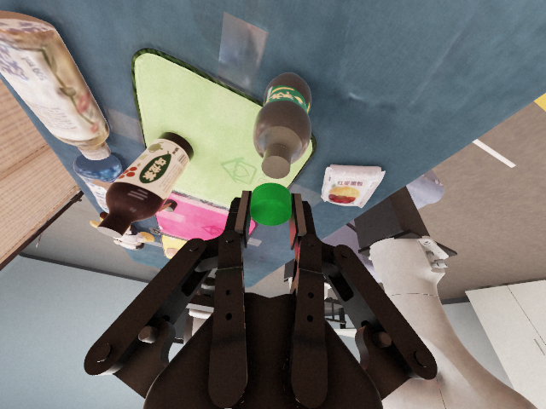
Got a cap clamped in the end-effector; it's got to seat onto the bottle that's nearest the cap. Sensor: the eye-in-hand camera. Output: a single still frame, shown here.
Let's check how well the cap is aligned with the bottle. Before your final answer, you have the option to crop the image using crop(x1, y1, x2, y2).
crop(210, 140, 310, 240)
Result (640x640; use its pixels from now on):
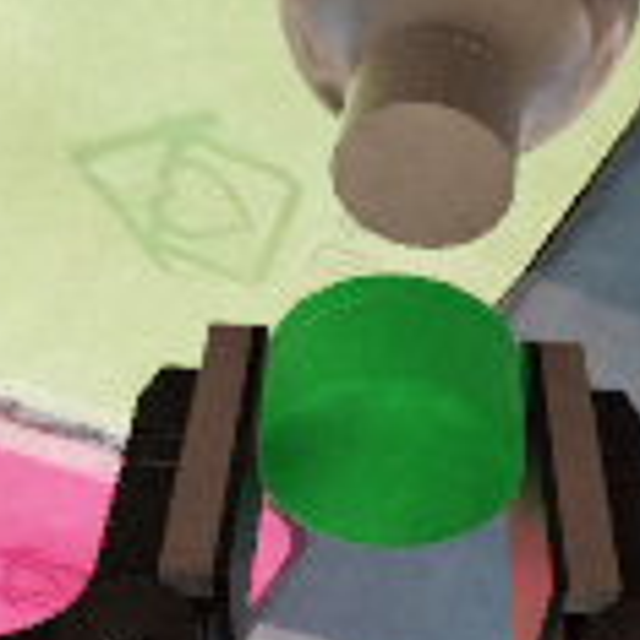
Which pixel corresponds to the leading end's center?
(393, 365)
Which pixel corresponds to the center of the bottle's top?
(422, 181)
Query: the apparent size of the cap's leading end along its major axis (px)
254
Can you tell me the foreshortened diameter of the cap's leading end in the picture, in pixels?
176
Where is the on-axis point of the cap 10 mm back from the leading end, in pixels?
(392, 427)
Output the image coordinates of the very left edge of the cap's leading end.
(266, 352)
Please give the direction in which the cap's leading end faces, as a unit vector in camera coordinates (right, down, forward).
[0.01, -0.74, 0.67]
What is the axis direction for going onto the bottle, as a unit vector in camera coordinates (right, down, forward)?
[0.12, -0.78, 0.62]
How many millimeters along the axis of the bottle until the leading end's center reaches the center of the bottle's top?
32 mm
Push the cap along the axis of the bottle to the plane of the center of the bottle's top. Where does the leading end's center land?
(423, 191)
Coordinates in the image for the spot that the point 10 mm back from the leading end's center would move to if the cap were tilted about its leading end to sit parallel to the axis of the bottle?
(382, 429)
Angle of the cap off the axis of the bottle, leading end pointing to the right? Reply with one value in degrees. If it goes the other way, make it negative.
-6
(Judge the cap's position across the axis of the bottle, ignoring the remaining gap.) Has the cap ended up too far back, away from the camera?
Yes
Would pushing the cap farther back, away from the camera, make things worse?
Yes
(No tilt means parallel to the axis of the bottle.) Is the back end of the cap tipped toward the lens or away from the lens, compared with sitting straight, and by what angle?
Toward the lens, 4°
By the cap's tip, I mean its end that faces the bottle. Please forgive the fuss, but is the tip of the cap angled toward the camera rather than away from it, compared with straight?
No
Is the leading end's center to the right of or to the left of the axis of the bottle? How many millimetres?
0 mm
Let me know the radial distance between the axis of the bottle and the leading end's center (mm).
2
